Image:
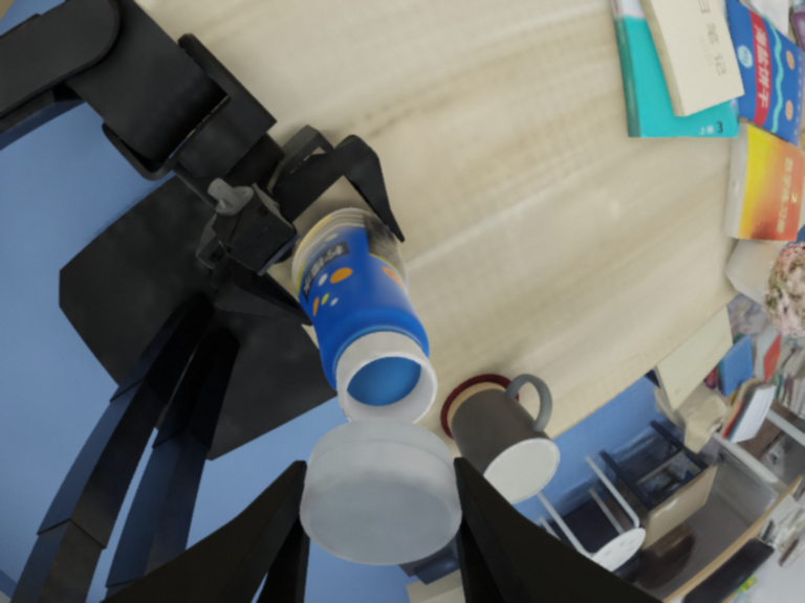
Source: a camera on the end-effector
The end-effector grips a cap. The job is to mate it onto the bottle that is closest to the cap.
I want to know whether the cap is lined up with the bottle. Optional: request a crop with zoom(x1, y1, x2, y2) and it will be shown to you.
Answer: zoom(220, 300, 510, 590)
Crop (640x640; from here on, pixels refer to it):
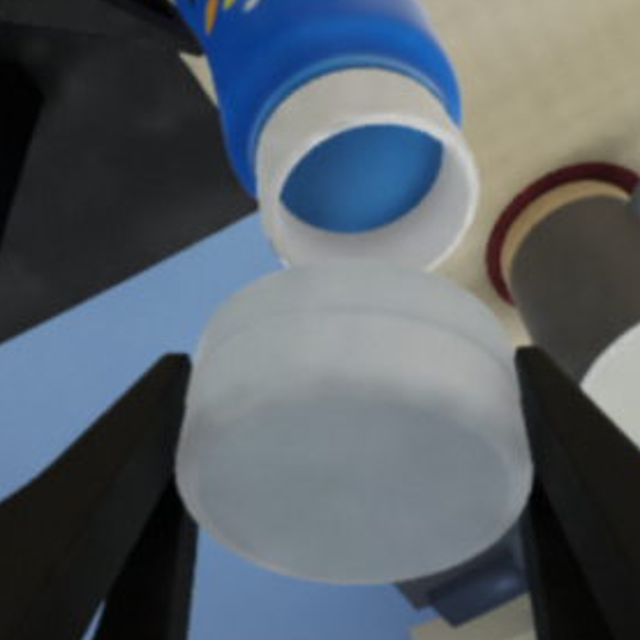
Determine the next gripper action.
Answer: Tilt the cap's tail end 10° right, pivoting on its leading end. Shift the cap 9.5 mm right and 2.7 mm closer to the camera. Then guide it straight on.
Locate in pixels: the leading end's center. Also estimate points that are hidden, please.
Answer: (354, 378)
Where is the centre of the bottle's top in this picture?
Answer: (373, 208)
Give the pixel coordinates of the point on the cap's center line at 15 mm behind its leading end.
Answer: (353, 467)
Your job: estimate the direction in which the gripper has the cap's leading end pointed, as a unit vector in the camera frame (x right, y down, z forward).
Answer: [-0.03, -0.37, 0.93]
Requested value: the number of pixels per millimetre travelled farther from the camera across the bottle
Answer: 5.2
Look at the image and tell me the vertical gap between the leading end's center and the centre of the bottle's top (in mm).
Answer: 32.1
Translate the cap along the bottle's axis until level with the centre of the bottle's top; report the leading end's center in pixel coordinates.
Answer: (319, 238)
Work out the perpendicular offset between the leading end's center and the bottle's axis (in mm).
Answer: 9.9
